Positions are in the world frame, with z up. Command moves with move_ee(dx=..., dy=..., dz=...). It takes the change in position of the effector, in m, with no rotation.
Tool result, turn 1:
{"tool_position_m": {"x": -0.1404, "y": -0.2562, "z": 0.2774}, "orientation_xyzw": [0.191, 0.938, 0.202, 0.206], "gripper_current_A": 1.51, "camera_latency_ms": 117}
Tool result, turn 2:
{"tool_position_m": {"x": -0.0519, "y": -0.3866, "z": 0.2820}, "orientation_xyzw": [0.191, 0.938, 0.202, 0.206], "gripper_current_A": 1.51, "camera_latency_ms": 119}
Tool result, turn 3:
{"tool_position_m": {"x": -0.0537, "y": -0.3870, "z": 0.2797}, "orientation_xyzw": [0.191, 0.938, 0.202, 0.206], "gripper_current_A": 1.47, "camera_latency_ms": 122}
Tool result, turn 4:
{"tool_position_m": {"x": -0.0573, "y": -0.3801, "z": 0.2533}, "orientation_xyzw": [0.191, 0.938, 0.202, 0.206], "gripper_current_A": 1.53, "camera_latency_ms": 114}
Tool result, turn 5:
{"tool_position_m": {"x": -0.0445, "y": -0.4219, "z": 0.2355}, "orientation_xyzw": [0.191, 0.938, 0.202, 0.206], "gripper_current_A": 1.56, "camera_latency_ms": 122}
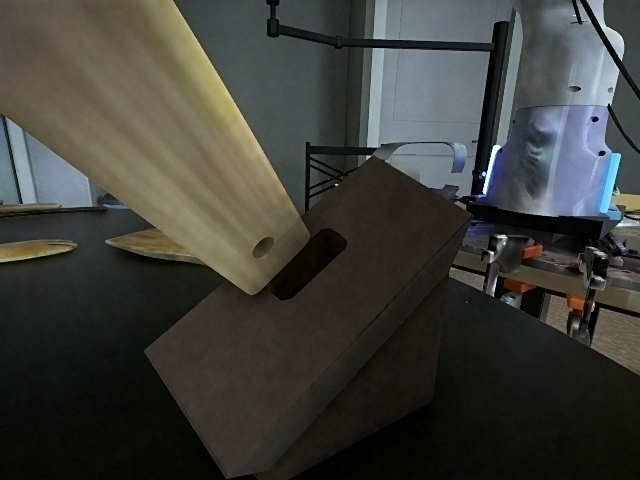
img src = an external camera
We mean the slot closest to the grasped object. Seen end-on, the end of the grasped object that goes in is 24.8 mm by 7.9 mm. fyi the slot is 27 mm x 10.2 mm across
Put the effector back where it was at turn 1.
move_ee(dx=-0.0959, dy=0.1657, dz=0.0419)
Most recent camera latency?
122 ms
